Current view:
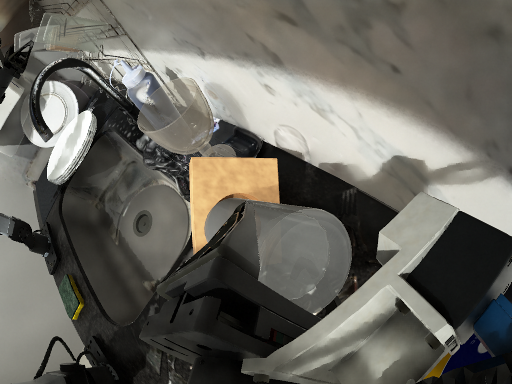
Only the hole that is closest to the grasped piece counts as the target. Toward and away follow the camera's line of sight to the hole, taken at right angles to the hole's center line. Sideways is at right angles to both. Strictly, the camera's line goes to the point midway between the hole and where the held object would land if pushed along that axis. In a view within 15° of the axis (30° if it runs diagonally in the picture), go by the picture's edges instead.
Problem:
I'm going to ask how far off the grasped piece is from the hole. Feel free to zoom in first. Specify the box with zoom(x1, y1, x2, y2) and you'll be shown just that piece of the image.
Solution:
zoom(150, 120, 350, 320)
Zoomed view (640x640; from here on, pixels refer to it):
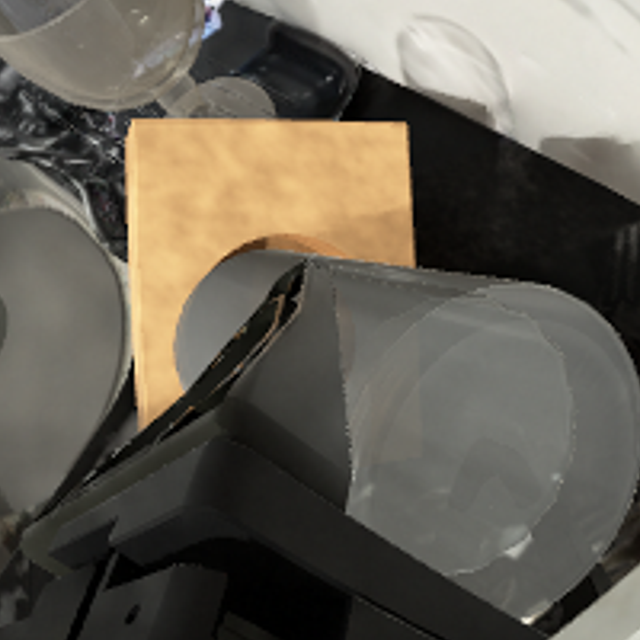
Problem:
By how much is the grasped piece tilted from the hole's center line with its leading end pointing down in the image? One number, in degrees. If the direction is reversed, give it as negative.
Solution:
-2
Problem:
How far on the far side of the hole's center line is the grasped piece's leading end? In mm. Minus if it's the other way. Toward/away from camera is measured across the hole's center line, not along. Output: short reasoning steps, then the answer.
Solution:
Leading end at (270,346), hole at (289,337)
Gap along the axis ≈ 4.6 mm
Pushed straight in, it lands at (266,345)
Its miss has a component of 18.7 px towards the camera
Scale that way ≈ 2.8 px/mm
Offset = 18.7 / 2.8 = 6.7 mm
So: -6.7
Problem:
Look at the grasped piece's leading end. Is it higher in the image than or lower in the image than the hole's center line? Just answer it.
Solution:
lower
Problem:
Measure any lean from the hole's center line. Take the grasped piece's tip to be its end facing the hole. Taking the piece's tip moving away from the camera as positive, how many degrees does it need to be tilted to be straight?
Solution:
3°
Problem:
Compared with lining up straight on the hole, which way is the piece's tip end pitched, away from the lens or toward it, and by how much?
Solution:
Toward the lens, 3°
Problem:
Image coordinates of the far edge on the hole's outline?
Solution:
(379,367)
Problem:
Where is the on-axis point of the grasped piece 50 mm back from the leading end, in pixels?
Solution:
(321,373)
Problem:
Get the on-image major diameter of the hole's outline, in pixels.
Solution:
205 px
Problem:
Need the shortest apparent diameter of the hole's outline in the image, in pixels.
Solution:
196 px
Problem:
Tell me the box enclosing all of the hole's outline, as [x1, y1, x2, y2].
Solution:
[186, 233, 384, 438]
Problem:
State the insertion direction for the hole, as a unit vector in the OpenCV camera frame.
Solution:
[-0.34, 0.06, 0.94]
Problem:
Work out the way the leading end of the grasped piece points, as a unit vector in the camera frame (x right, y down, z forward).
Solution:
[-0.37, 0.00, 0.93]
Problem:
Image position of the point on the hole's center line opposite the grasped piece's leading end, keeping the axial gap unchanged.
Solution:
(292,338)
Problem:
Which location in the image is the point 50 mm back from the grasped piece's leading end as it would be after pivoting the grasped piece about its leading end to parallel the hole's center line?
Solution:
(315,363)
